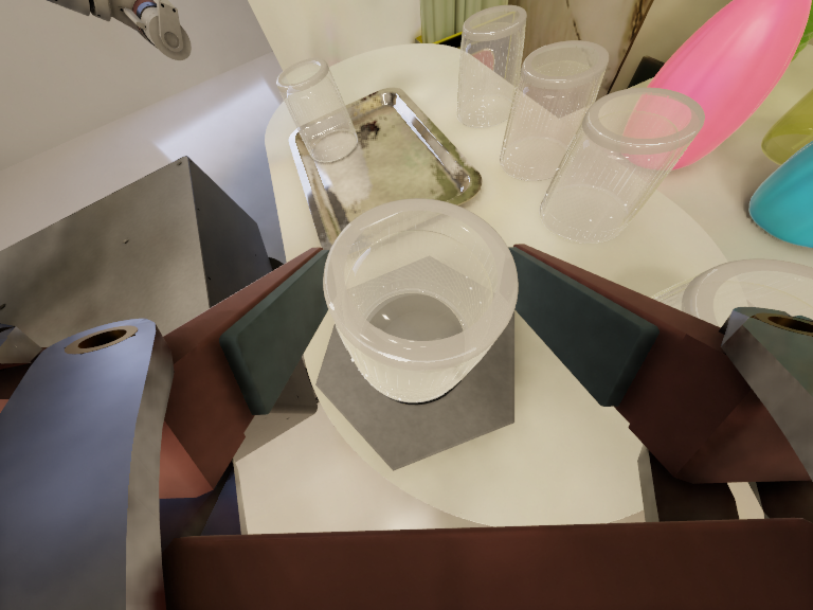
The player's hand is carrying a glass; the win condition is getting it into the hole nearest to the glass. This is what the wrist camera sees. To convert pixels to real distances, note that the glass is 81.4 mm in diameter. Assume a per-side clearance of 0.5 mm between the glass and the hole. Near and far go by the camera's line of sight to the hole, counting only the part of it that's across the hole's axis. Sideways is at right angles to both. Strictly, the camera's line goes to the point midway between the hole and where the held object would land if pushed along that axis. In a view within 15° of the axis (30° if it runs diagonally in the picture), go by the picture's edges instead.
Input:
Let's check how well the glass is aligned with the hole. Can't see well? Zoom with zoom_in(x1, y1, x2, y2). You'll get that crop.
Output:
zoom_in(260, 240, 530, 510)
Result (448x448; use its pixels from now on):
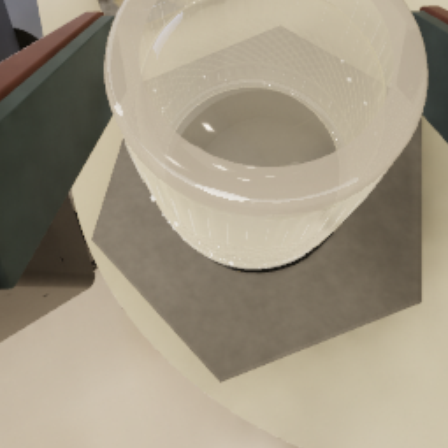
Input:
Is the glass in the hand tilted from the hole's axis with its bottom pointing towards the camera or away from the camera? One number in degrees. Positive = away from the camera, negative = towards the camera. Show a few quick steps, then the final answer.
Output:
Bottom at (252, 165)
50 mm back along its center line: (257, 120)
If it were straight, that would be at (226, 120)
The difference has a component of 14.5 px towards the camera
At about 2.93 px/mm, that's 14.5 / 2.93 = 4.9 mm
Its rear end leans asin(4.9 / 50) = 6° that way, so its bottom points away from the camera
Final answer: 6
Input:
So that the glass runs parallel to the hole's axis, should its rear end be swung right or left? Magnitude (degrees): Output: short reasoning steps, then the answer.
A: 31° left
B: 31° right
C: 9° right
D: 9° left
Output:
Bottom at (252, 165)
50 mm back along its center line: (257, 120)
If it were straight, that would be at (226, 120)
The difference has a component of 26.3 px right
At about 3.23 px/mm, that's 26.3 / 3.23 = 8.1 mm
Its rear end leans asin(8.1 / 50) = 9° that way, so its bottom points left
Final answer: D
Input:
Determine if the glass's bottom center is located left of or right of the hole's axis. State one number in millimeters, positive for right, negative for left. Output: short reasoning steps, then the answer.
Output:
Bottom at (252, 165), hole at (255, 172)
Gap along the axis ≈ 9.9 mm
Pushed straight in, it lands at (255, 172)
Its miss has a component of 0.7 px right
Scale that way ≈ 2.25 px/mm
Offset = 0.7 / 2.25 = 0.3 mm
Final answer: 0.3
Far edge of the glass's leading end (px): (210, 89)
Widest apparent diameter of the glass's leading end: 193 px
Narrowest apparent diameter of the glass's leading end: 187 px
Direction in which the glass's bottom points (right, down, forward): [-0.01, 0.41, 0.91]
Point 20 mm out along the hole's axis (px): (247, 159)
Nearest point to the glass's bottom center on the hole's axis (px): (251, 166)
